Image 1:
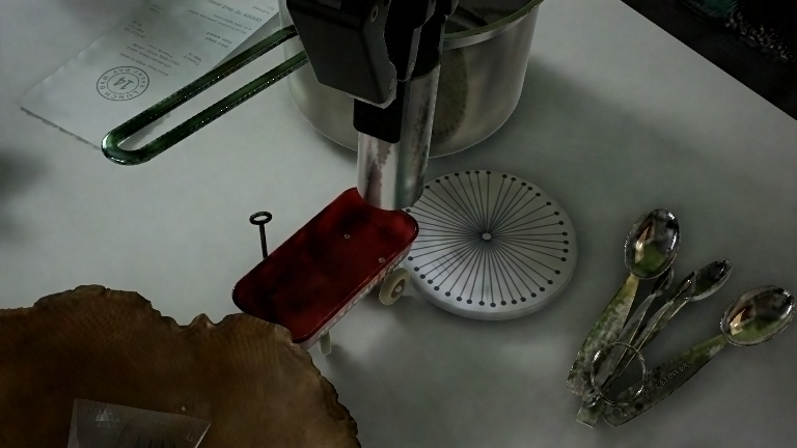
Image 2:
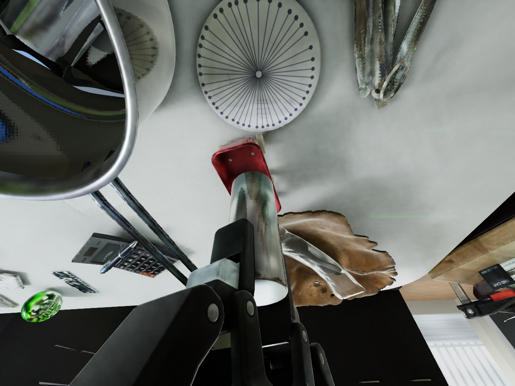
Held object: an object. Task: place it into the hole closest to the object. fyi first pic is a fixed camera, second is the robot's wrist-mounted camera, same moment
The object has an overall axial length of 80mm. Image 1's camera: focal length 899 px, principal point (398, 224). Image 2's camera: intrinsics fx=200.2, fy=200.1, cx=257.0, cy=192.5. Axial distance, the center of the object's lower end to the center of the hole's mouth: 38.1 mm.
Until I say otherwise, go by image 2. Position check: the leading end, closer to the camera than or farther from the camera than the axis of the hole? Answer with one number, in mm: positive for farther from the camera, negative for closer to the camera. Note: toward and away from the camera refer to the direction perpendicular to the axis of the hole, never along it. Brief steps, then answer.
Image 2: leading end at (252, 187), hole at (250, 187)
Image 1: leading end at (390, 185), hole at (328, 258)
Let g be the gap along the axis, d the offset away from image 2's camera, and s the offset to the right in image 2
s ≈ 2.1 mm
In image 2 it looks 0.0 mm out along the axis: 0.66 g + 0.75 d - 0.01 s = 0.0
In image 1 it looks 33.7 mm out along the axis: 0.6 g - 0.36 d - 0.71 s = 33.7
Solving: g = 38.4 mm, d = -33.8 mm
Answer: -33.8
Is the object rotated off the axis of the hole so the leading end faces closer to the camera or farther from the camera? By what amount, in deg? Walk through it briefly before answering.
If it were straight, the object would be seen about 41° from end-on
It's seen about 40° from end-on
Its tail end leans 41 - 40 = 1° closer to the camera, so its leading end points farther from the camera
Answer: 1° farther
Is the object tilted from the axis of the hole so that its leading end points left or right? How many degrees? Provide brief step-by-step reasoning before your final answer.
Leading end at (252, 187)
50 mm back along its center line: (253, 241)
If it were straight, that would be at (252, 242)
The difference has a component of 0.9 px right
At about 1.67 px/mm, that's 0.9 / 1.67 = 0.5 mm
Its tail end leans asin(0.5 / 50) = 1° that way, so its leading end points left
Answer: 1° left
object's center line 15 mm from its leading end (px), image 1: (392, 163)
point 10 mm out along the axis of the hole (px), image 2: (250, 194)
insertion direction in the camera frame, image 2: [-0.02, -0.68, 0.73]
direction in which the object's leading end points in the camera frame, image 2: [-0.03, -0.66, 0.75]
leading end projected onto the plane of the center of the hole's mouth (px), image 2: (252, 160)
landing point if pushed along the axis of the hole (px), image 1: (388, 235)
